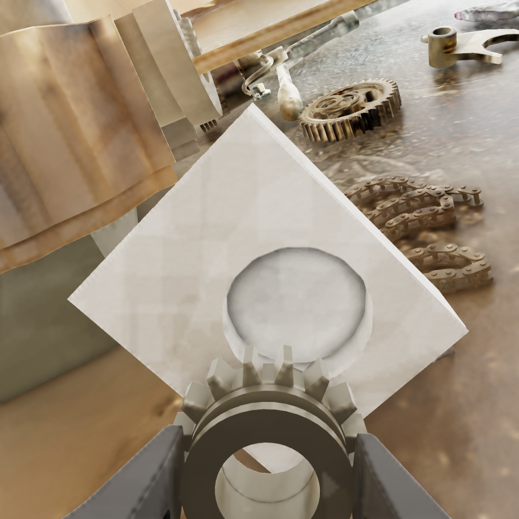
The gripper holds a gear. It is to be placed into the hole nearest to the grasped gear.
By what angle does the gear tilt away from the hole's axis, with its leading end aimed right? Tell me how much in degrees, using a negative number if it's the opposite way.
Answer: 0
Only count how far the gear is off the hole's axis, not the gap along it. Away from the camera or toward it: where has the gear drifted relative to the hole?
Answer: Away from it
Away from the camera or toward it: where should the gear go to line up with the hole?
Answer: Toward it
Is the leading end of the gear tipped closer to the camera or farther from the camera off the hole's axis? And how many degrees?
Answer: farther, 8°
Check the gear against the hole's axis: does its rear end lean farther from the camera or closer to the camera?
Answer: closer
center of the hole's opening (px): (297, 318)
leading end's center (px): (269, 433)
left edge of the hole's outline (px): (222, 320)
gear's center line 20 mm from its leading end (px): (267, 485)
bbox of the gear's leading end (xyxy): [176, 344, 362, 517]
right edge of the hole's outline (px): (373, 317)
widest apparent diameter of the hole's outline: 151 px
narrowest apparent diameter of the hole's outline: 139 px
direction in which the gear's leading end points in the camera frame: [0.03, -0.17, 0.99]
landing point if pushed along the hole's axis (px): (270, 353)
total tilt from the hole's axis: 8°
